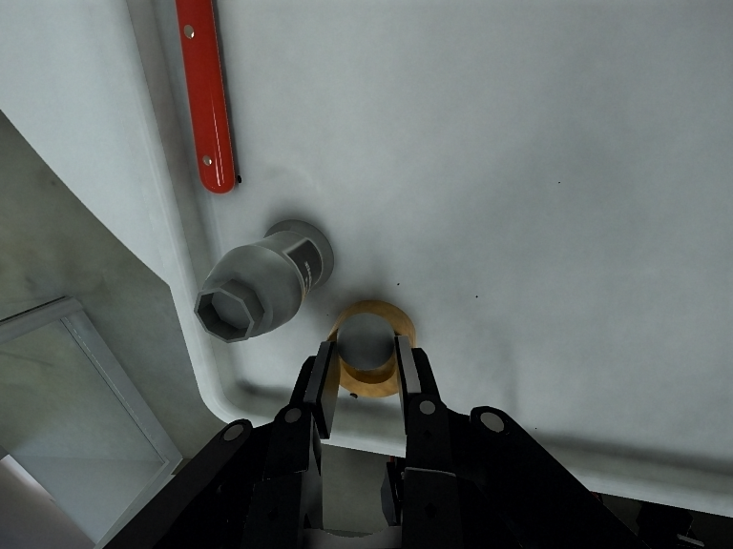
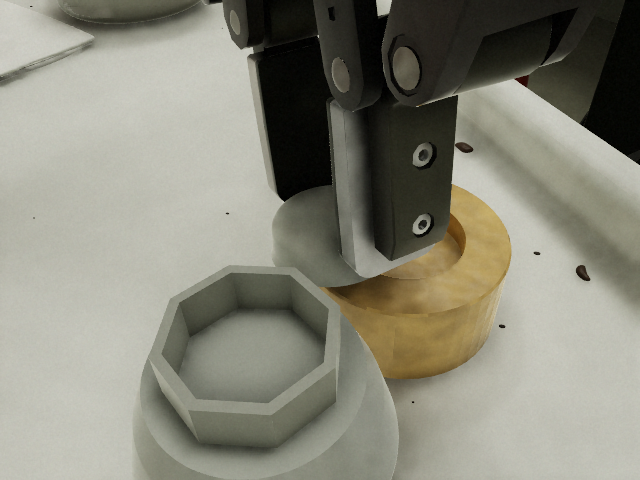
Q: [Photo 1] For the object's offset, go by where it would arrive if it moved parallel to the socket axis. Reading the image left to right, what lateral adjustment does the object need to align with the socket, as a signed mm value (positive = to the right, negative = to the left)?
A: +4.6 mm

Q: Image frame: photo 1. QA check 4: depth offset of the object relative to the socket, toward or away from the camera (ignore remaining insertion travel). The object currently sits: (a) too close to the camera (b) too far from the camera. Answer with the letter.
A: a

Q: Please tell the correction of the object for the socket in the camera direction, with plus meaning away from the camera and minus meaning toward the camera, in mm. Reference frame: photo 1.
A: +19.6 mm

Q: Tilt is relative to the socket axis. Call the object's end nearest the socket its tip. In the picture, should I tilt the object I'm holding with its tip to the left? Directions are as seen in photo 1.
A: No
